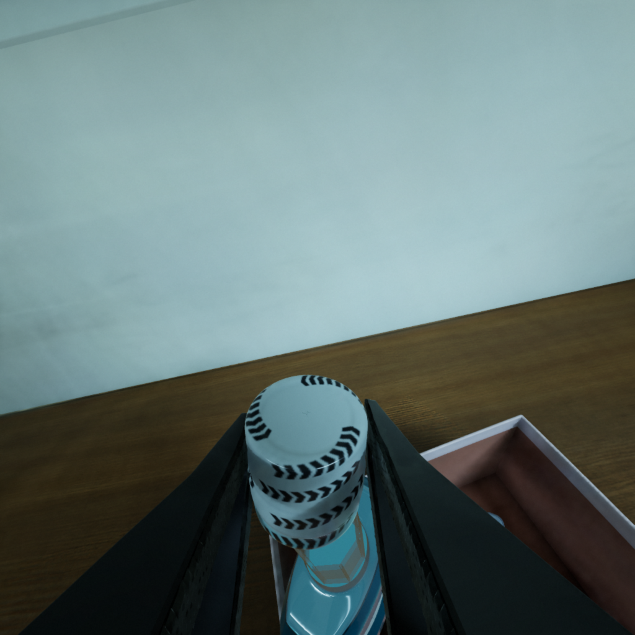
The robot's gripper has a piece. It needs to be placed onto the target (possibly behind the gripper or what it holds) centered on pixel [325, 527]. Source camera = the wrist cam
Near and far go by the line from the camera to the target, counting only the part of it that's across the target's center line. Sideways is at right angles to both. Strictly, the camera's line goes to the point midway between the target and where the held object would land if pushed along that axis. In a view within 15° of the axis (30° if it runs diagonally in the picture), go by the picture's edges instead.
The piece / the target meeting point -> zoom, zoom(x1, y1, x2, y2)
zoom(200, 375, 460, 635)
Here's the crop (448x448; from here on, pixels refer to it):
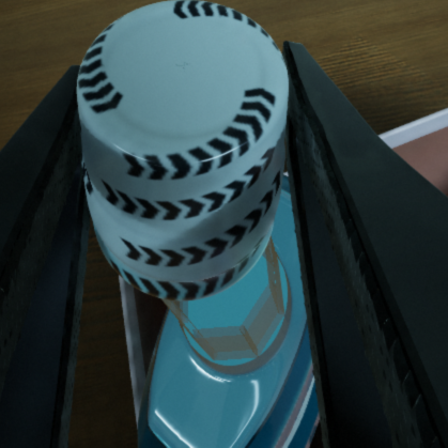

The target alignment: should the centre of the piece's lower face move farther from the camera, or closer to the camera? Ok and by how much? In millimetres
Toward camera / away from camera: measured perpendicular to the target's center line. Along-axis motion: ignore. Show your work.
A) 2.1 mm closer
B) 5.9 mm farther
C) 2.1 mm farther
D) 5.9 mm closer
Bottom at (184, 196), target at (215, 261)
Gap along the axis ≈ 30.7 mm
Pushed straight on, it lands at (212, 250)
Its miss has a component of 10.7 px farther from the camera
Scale that way ≈ 5.15 px/mm
Offset = 10.7 / 5.15 = 2.1 mm
Final answer: A

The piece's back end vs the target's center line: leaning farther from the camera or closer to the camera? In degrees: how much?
Farther, 3°

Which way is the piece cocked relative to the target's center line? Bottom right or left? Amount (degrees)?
Left, 15°
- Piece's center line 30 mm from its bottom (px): (183, 82)
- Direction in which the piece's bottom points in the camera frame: [-0.01, 0.87, 0.49]
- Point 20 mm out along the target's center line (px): (198, 230)
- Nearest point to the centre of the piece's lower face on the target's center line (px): (187, 209)
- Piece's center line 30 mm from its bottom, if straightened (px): (142, 116)
